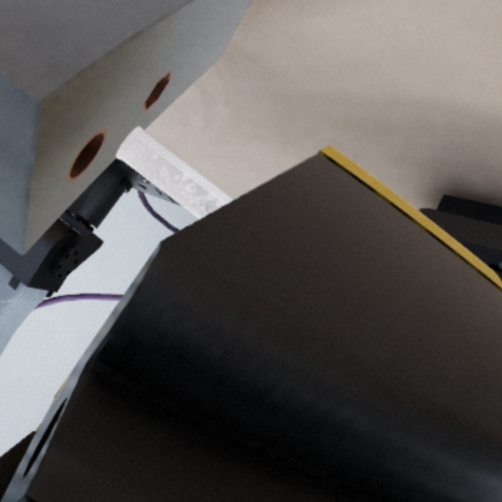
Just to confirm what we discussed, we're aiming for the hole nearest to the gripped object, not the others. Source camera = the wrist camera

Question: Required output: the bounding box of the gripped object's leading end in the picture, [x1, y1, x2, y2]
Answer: [115, 126, 140, 157]
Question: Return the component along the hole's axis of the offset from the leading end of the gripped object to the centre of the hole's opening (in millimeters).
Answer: 6 mm
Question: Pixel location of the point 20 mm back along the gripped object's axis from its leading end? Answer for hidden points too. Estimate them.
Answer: (211, 205)
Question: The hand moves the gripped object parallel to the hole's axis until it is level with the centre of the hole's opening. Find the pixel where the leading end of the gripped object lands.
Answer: (102, 123)
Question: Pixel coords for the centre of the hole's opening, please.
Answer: (87, 155)
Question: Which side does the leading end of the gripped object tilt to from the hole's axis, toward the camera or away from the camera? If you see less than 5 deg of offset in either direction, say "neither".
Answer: neither
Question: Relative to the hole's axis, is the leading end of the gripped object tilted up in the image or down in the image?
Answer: Up
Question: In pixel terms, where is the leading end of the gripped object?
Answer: (127, 141)
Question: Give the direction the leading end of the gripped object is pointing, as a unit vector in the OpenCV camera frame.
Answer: [-0.79, -0.61, -0.07]
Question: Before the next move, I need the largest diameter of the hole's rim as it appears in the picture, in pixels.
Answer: 55 px
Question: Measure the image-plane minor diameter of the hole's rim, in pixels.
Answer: 14 px
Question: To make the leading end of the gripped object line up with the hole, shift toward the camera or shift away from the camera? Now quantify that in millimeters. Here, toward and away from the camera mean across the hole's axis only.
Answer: Away, 4 mm
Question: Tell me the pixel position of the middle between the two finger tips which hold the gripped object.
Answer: (297, 240)
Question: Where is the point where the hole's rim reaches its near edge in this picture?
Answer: (80, 152)
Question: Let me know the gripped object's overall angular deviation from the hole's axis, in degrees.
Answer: 2 deg
